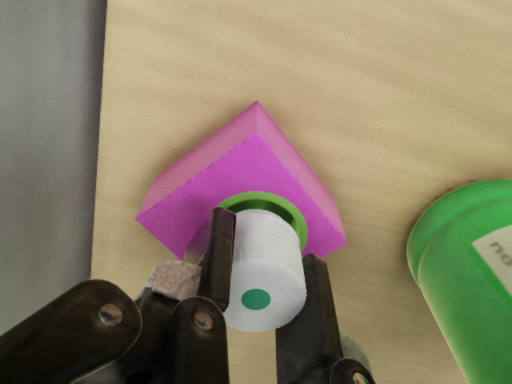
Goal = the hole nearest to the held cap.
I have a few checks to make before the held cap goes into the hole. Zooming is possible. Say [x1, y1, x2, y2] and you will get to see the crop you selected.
[160, 150, 350, 340]
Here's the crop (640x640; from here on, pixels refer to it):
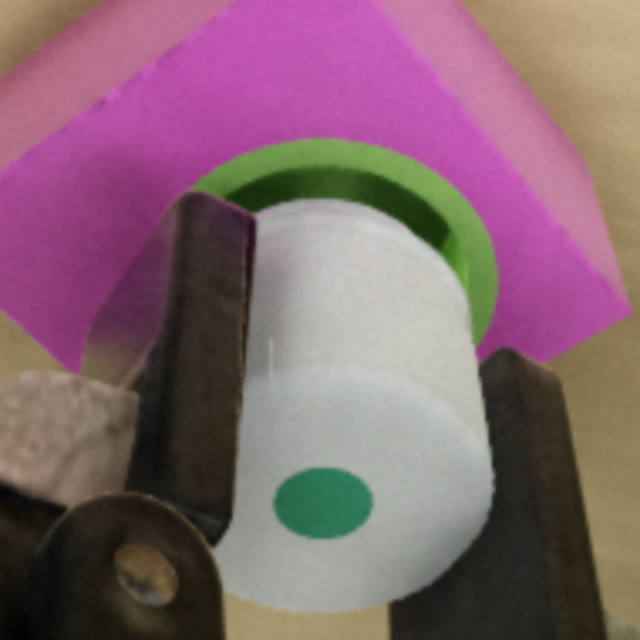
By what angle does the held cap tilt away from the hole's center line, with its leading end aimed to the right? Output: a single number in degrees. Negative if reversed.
-1
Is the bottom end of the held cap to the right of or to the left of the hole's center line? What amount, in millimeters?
0 mm
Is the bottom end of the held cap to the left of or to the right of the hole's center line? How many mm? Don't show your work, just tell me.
0 mm
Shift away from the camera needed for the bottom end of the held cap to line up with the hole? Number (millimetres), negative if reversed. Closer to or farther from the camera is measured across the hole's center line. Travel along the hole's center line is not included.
2
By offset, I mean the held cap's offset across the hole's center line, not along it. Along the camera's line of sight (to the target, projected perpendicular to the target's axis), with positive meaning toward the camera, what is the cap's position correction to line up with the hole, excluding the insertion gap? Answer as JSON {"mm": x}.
{"mm": -2}
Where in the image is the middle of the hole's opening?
[323, 289]
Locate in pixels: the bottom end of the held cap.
[319, 299]
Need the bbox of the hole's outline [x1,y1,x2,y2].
[178, 166, 467, 398]
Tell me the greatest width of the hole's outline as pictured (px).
288
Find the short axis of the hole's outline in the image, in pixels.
232
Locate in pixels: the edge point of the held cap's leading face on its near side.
[320, 197]
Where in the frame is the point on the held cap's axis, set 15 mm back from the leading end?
[321, 396]
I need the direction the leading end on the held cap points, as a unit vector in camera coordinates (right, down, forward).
[-0.02, -0.51, 0.86]
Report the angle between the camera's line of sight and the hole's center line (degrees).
37
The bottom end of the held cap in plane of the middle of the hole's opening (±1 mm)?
No
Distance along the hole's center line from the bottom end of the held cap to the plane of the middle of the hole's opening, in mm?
5 mm
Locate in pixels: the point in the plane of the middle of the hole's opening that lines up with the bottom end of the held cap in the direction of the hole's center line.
[319, 271]
